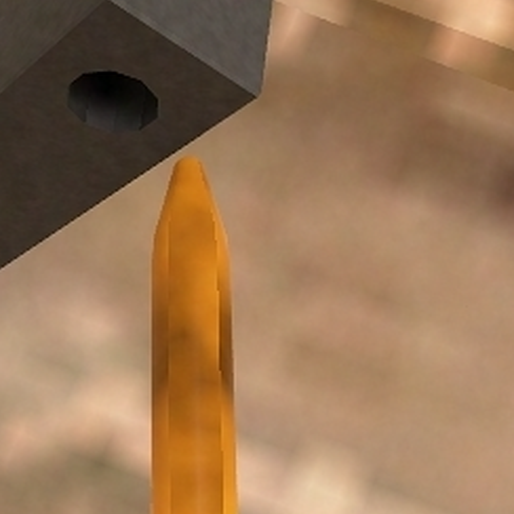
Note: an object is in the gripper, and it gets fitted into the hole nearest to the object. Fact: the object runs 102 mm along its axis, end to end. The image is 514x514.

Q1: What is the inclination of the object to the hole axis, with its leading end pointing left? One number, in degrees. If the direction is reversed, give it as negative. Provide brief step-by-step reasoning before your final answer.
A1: Leading end at (188, 160)
30 mm back along its center line: (192, 427)
If it were straight, that would be at (149, 431)
The difference has a component of 40.8 px right
At about 10.61 px/mm, that's 40.8 / 10.61 = 3.8 mm
Its rear end leans asin(3.8 / 30) = 7° that way, so its leading end points left
Final answer: 7

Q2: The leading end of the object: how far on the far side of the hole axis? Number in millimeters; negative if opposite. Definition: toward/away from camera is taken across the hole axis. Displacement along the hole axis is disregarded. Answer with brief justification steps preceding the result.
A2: Leading end at (188, 160), hole at (112, 102)
Gap along the axis ≈ 7.4 mm
Pushed straight in, it lands at (197, 99)
Its miss has a component of 17.1 px closer to the camera
Scale that way ≈ 6.19 px/mm
Offset = 17.1 / 6.19 = 2.8 mm
Final answer: -2.8

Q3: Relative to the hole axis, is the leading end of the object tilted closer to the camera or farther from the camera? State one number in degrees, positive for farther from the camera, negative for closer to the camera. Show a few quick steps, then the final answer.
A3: If it were straight, the object would be seen about 55° from end-on
It's seen about 52° from end-on
Its rear end leans 55 - 52 = 3° closer to the camera, so its leading end points farther from the camera
Final answer: 3

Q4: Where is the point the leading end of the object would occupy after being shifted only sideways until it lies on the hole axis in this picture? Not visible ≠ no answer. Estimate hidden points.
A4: (102, 163)
